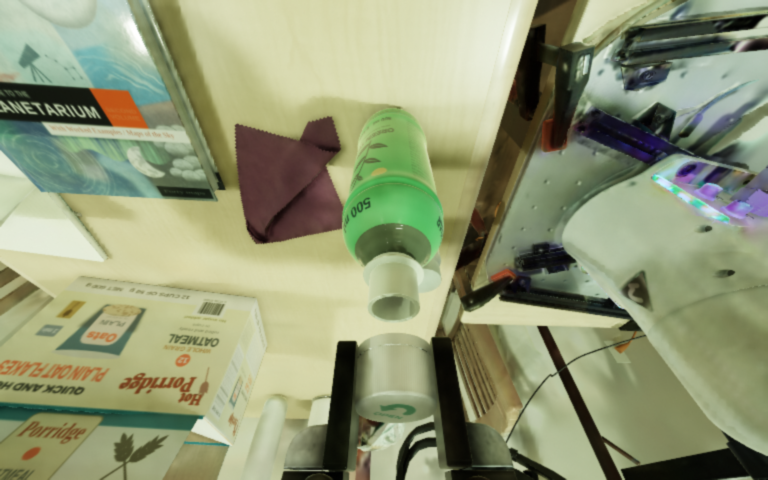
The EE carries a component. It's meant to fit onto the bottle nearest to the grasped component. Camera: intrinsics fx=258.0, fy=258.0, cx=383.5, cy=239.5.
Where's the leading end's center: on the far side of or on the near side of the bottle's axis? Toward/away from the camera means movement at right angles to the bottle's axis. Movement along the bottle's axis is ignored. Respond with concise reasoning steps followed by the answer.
Leading end at (394, 352), bottle at (393, 309)
Gap along the axis ≈ 21.7 mm
Pushed straight on, it lands at (394, 306)
Its miss has a component of 2.8 px to the near side
Scale that way ≈ 1.16 px/mm
Offset = 2.8 / 1.16 = 2.4 mm
Answer: Near side

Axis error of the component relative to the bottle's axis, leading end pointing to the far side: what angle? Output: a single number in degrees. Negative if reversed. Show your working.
If it were straight, the component would be seen about 66° from end-on
It's seen about 63° from end-on
Its rear end leans 66 - 63 = 3° to the near side, so its leading end points to the far side
Answer: 3

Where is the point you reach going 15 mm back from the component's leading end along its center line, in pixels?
(395, 392)

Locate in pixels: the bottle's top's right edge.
(420, 309)

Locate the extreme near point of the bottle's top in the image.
(393, 293)

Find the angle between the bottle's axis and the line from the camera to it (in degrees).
58

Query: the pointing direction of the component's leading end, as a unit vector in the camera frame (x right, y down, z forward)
[0.00, -0.63, 0.77]

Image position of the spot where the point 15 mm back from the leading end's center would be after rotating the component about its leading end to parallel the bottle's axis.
(395, 393)
